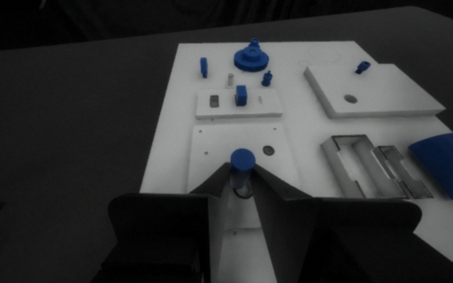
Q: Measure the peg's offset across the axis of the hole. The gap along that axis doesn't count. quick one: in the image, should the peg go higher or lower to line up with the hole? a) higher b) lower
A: b
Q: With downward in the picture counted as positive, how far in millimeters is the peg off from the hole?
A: -5.1 mm
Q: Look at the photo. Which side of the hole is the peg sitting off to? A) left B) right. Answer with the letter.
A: A
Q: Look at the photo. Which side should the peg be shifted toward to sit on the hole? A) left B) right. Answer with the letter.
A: B
